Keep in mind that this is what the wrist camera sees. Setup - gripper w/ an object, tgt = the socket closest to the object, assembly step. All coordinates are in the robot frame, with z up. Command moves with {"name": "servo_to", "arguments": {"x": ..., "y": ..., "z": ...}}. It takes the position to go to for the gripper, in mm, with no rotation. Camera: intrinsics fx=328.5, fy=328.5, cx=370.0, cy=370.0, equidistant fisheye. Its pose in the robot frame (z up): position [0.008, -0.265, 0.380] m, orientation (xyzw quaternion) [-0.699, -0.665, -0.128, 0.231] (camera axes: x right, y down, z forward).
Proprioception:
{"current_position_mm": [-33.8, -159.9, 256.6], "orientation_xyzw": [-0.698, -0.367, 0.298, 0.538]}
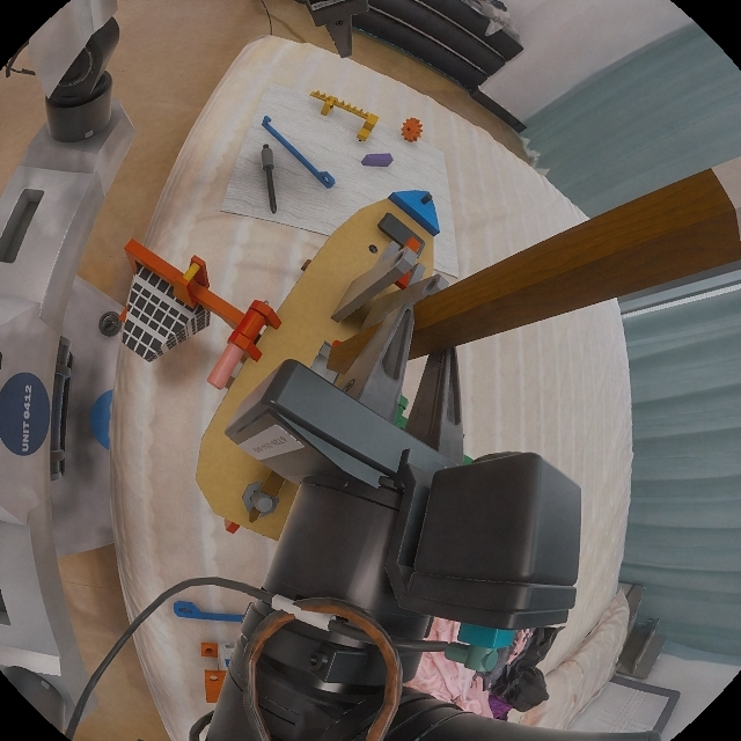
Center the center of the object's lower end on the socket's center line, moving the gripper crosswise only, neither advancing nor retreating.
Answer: {"name": "servo_to", "arguments": {"x": -34.3, "y": -159.6, "z": 256.6}}
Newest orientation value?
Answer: [-0.698, -0.367, 0.298, 0.538]
